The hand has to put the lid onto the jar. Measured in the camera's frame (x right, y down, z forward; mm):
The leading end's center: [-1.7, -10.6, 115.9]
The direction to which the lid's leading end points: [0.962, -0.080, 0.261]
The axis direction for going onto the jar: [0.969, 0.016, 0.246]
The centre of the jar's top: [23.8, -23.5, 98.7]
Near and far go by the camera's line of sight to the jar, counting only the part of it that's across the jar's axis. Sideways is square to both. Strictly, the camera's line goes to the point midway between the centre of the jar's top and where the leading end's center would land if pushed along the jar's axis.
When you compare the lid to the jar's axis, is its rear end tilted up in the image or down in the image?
Down

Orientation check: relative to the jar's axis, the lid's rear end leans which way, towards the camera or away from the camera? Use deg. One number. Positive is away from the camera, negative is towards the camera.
-2

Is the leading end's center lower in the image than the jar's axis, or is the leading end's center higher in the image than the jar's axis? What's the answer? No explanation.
Lower

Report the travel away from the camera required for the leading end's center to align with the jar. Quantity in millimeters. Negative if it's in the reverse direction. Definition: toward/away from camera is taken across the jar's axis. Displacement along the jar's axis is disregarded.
-20.3
